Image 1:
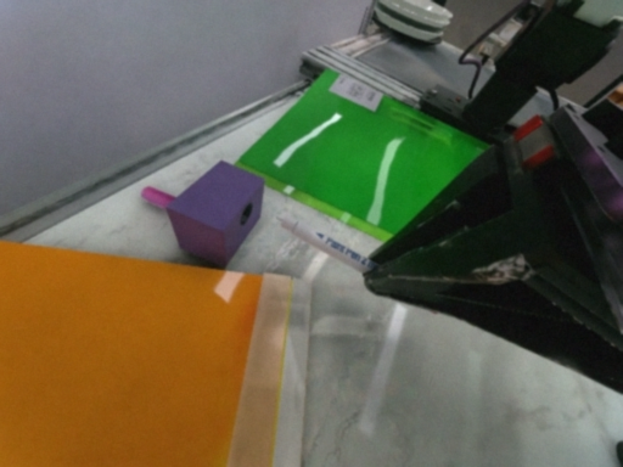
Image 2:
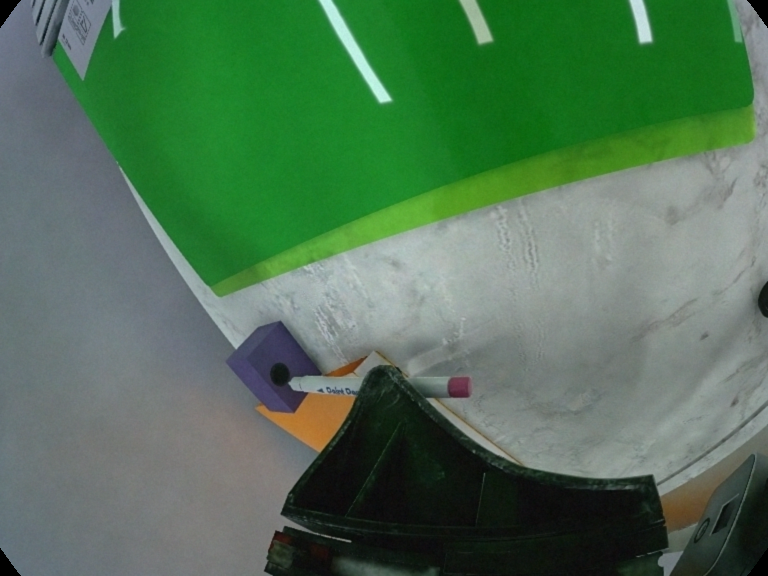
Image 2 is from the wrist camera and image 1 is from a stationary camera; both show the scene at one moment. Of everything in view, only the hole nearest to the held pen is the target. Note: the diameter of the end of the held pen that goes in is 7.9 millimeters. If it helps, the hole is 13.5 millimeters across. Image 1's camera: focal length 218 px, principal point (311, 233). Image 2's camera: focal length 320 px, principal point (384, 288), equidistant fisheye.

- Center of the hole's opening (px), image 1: (246, 214)
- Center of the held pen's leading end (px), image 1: (276, 216)
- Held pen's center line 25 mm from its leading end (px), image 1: (312, 236)
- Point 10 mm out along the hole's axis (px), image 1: (261, 220)
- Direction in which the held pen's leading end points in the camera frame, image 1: [-0.87, -0.48, 0.06]
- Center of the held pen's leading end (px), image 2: (289, 383)
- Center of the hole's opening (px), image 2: (280, 374)
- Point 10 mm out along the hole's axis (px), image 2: (289, 374)
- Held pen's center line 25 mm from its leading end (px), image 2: (319, 385)
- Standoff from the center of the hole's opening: 18.8 mm
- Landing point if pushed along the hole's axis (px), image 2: (272, 383)
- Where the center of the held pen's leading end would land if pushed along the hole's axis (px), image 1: (247, 204)
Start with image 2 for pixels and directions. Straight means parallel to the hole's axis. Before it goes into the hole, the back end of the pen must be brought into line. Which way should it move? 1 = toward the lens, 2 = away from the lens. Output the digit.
1
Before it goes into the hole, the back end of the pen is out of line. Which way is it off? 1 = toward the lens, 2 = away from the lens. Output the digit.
2
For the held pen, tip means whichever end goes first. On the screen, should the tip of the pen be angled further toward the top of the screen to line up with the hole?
No
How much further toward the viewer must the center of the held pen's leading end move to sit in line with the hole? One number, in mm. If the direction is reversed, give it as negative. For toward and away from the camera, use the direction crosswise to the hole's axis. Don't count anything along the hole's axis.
-6.5
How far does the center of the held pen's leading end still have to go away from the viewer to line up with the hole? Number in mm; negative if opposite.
6.5
